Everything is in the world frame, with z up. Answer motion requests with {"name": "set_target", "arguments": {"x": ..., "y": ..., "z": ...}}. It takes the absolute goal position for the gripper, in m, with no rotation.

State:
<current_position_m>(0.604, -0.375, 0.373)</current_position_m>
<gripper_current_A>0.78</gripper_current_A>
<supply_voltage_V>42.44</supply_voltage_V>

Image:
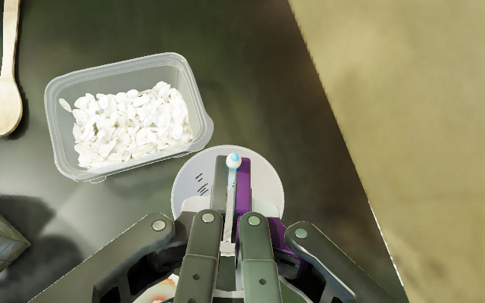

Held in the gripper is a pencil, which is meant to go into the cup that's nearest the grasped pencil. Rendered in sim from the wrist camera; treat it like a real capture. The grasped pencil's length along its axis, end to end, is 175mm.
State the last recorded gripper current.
0.78 A

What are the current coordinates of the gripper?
(0.604, -0.375, 0.373)
